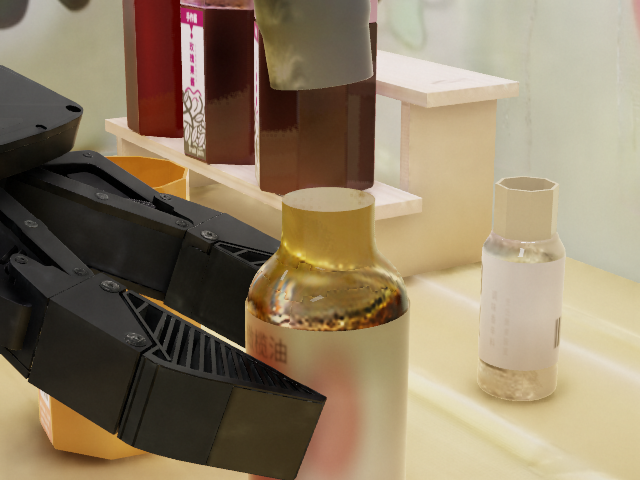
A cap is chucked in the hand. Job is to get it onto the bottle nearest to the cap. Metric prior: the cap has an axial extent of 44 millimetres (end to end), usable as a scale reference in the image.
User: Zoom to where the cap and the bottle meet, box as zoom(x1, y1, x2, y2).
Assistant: zoom(190, 0, 510, 320)
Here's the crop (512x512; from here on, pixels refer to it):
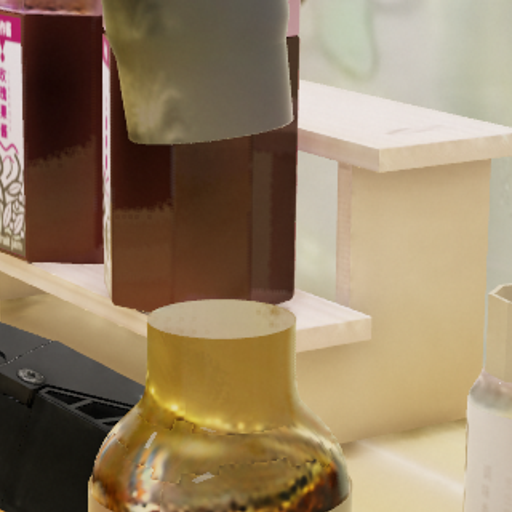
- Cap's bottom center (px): (211, 130)
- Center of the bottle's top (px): (222, 318)
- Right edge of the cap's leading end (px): (293, 120)
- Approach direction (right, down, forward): [0.00, 0.96, 0.29]
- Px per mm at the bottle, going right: 6.0
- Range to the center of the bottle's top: 34.1 cm
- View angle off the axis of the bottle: 75 degrees
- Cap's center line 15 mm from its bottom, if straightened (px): (211, 36)
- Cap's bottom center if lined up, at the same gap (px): (223, 130)
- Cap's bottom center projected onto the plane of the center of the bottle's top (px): (210, 318)

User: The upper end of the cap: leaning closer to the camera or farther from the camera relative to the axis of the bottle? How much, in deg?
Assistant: 2 degrees farther

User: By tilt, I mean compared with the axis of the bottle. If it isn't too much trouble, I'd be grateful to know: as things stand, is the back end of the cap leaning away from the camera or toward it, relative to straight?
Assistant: Away

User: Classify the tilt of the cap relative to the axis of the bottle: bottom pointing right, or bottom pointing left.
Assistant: Right

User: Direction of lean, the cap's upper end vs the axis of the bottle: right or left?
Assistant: Left
